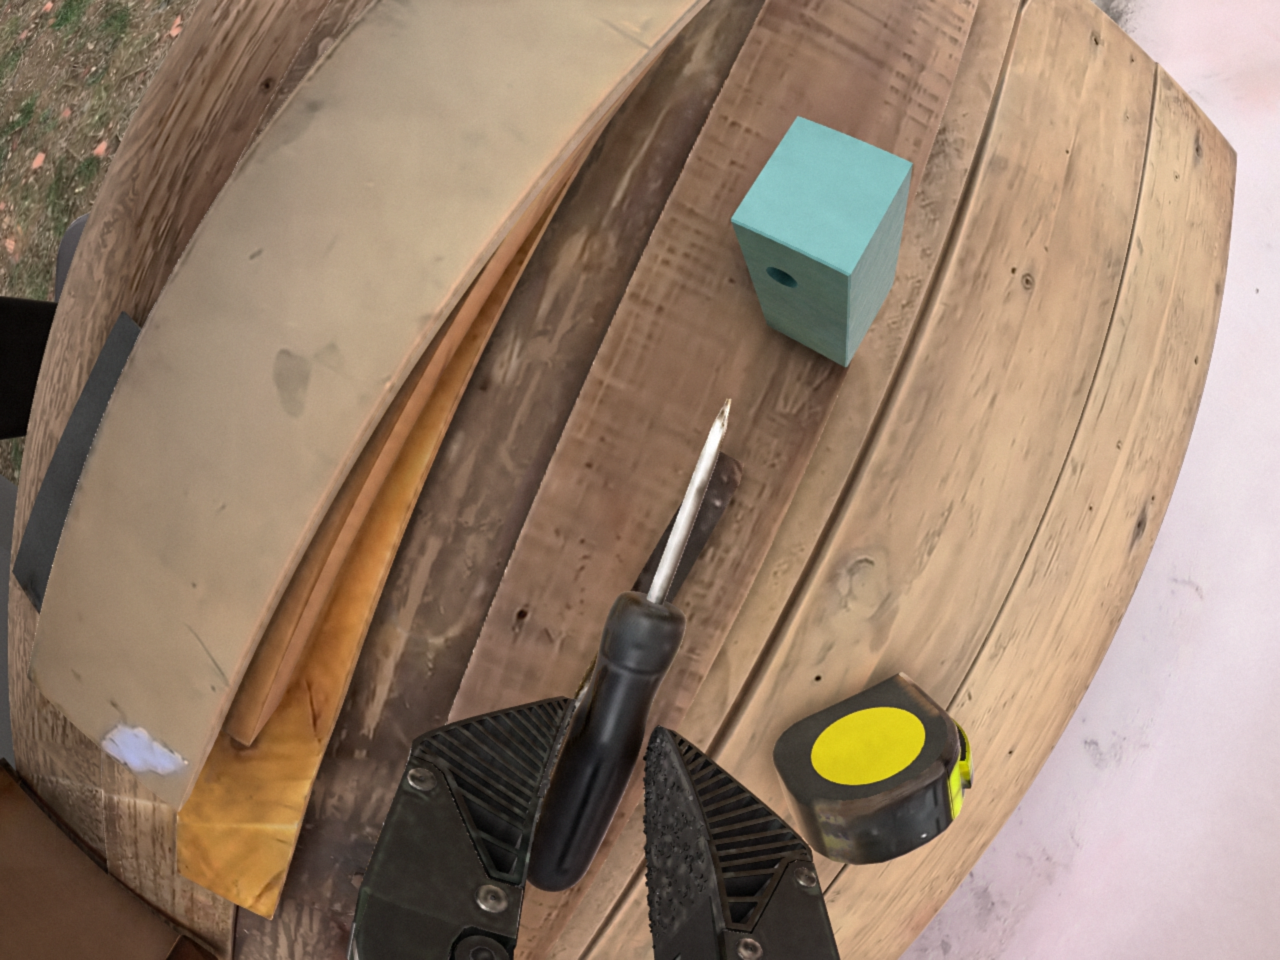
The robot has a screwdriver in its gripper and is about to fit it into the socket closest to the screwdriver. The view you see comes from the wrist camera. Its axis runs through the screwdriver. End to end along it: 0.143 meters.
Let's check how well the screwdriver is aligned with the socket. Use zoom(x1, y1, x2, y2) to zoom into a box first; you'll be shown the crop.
zoom(610, 190, 1010, 590)
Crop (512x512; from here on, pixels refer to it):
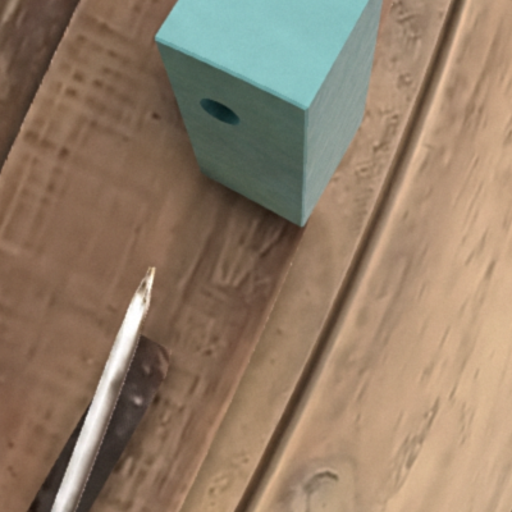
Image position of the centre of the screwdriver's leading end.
x=152, y=267
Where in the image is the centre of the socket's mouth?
x=219, y=111
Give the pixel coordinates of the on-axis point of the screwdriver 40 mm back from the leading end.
x=78, y=466
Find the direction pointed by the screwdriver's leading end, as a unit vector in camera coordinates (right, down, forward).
[0.35, -0.94, -0.01]
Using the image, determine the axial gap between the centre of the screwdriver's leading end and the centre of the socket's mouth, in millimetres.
34.0 mm
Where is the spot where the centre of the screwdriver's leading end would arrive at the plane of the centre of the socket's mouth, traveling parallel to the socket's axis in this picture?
x=241, y=120
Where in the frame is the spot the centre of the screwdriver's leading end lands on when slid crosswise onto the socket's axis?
x=132, y=256
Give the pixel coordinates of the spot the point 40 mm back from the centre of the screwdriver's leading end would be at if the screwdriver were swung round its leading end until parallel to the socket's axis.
x=42, y=447
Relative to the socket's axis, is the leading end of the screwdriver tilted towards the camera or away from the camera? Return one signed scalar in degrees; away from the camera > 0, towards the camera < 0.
3
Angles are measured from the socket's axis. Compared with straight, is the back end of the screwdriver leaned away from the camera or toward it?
Toward the camera
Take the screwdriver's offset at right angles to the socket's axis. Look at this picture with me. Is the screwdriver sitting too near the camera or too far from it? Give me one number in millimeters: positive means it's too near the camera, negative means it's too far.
+2.3 mm
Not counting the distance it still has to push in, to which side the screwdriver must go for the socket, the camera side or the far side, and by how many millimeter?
To the far side, 2.3 mm.
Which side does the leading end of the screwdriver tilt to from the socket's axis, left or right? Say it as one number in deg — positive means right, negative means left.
-11
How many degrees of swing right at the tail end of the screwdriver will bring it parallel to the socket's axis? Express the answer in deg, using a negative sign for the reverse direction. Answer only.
-11
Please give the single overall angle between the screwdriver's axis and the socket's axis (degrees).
11°
